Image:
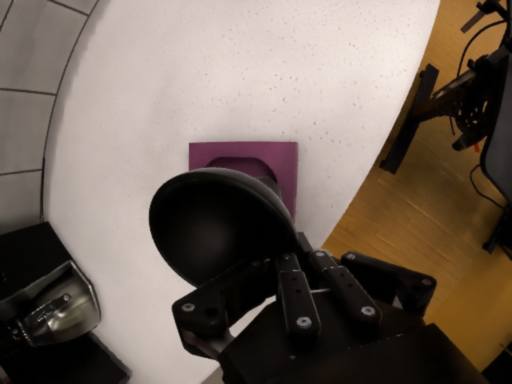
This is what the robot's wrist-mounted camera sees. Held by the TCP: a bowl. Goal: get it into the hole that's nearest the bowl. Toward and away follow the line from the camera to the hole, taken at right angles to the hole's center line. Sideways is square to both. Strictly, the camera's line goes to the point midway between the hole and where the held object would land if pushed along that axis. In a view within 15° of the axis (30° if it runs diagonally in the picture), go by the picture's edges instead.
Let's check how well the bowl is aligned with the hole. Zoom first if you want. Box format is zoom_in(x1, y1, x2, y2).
zoom_in(160, 130, 330, 300)
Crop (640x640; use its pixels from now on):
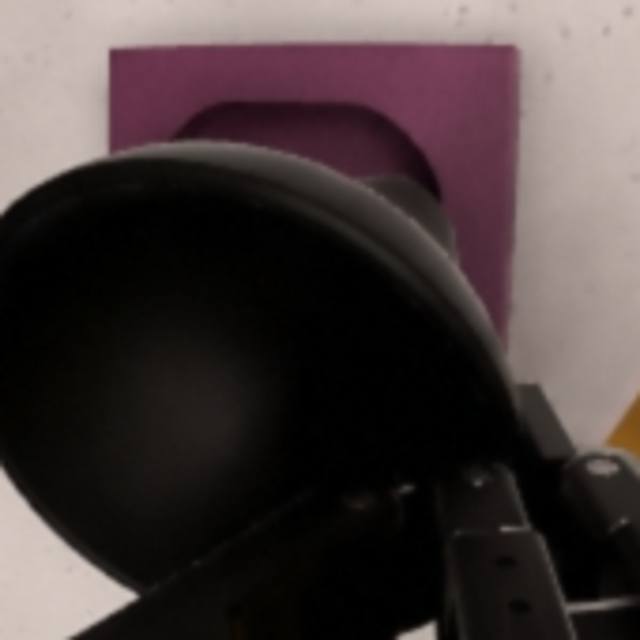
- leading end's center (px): (304,296)
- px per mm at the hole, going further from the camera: 3.4
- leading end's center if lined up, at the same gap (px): (269,266)
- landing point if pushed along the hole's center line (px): (320,287)

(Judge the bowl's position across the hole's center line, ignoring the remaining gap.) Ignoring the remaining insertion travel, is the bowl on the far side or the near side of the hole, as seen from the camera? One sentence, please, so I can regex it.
It is on the near side.

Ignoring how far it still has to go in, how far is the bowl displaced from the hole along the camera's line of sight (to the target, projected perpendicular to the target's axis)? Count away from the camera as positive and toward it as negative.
-4.7 mm

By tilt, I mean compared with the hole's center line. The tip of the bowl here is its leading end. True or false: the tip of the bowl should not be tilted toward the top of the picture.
True

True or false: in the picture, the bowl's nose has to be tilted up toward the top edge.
False

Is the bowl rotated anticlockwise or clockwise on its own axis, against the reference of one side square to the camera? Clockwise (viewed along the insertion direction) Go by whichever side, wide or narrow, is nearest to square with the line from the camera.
anticlockwise
